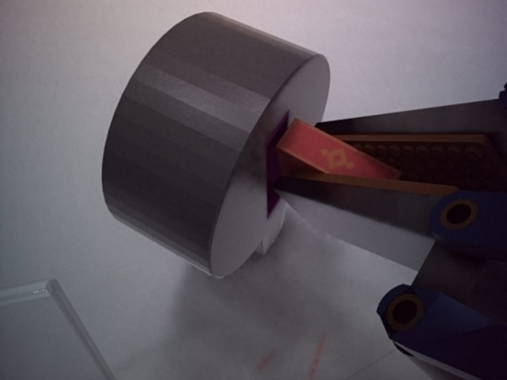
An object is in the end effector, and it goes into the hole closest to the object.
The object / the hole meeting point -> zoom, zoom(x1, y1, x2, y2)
zoom(190, 70, 410, 290)
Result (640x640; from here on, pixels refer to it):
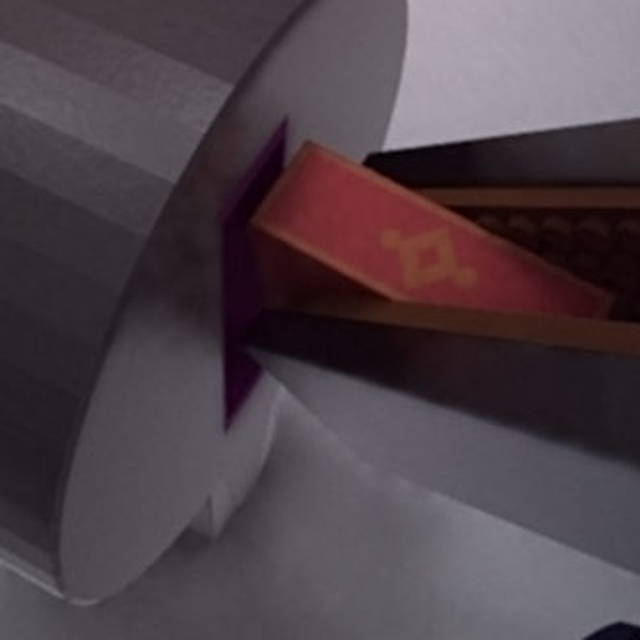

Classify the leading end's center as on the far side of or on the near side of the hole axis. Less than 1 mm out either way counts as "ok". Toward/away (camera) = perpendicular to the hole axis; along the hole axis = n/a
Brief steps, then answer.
Leading end at (289, 276), hole at (251, 296)
Gap along the axis ≈ 3.3 mm
Pushed straight in, it lands at (262, 263)
Its miss has a component of 5.1 px to the near side
Scale that way ≈ 2.21 px/mm
Offset = 5.1 / 2.21 = 2.3 mm
Final answer: Near side

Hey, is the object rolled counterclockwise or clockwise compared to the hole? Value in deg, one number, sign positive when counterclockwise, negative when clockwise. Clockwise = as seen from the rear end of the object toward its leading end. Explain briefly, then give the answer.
Across its leading end, its midline runs from (263, 314) to (314, 239)
Matched to the hole, that would run from (262, 311) to (314, 242)
So it's rolled about 8° counterclockwise
Final answer: 8

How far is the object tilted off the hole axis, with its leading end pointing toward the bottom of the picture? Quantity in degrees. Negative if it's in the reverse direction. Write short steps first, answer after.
Leading end at (289, 276)
10 mm back along its center line: (369, 320)
If it were straight, that would be at (372, 316)
The difference has a component of 5.1 px toward the bottom of the picture
At about 9.48 px/mm, that's 5.1 / 9.48 = 0.5 mm
Its rear end leans asin(0.5 / 10) = 3° that way, so its leading end points toward the top of the picture
Final answer: -3

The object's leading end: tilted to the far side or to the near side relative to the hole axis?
Far side

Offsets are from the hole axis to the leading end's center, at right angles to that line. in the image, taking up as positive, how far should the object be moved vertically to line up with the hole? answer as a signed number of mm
-3.8 mm

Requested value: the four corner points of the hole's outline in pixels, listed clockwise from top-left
(283, 135), (273, 350), (226, 423), (222, 224)

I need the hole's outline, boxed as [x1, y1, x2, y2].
[222, 135, 283, 423]

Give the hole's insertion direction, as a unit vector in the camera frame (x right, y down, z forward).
[-0.86, -0.44, 0.27]

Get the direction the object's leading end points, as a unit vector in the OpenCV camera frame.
[-0.82, -0.48, 0.31]
